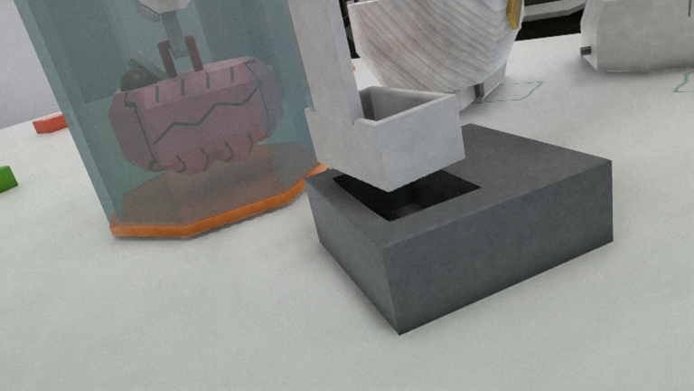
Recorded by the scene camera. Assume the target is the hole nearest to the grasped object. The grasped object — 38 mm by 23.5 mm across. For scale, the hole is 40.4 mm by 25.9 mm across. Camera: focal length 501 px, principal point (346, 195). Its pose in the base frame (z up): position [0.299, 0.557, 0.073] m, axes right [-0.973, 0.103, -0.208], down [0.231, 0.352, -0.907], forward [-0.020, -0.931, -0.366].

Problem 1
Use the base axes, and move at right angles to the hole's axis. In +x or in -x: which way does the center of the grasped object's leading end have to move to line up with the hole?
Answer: -x
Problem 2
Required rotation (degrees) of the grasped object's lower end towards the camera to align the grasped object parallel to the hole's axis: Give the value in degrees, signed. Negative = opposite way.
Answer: 1
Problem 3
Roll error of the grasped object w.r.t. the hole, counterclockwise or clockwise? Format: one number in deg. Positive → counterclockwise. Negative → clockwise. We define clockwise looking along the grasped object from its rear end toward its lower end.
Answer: 7
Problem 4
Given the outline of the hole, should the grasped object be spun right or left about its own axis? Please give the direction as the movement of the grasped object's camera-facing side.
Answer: left
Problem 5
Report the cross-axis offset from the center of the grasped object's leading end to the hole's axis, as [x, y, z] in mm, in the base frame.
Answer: [-2.3, 0.0, 0.0]
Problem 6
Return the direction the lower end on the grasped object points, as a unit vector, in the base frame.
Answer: [-0.02, -0.01, -1.00]
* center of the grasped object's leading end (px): (385, 160)
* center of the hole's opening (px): (397, 182)
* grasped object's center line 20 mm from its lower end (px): (369, 86)
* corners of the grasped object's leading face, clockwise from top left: (317, 162), (383, 136), (466, 158), (388, 192)
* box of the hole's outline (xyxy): [329, 153, 482, 222]
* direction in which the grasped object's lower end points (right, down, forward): [0.22, 0.90, 0.38]
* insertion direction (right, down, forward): [0.21, 0.91, 0.37]
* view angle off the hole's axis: 69°
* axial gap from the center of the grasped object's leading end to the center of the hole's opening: 7.0 mm
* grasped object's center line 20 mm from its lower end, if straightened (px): (371, 86)
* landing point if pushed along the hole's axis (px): (389, 184)
